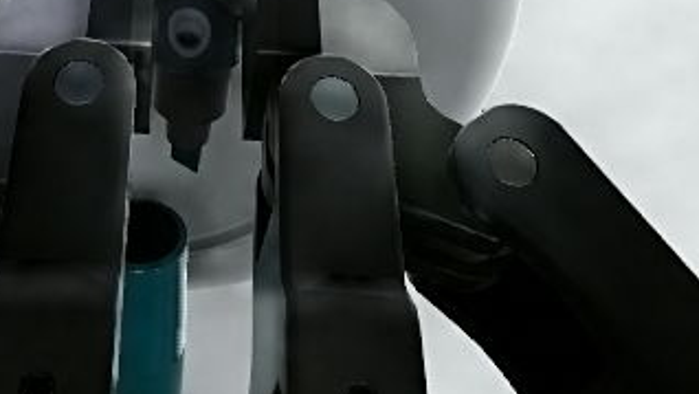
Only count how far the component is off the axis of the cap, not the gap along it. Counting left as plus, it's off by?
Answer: -7.5 mm
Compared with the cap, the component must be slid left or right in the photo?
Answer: Left
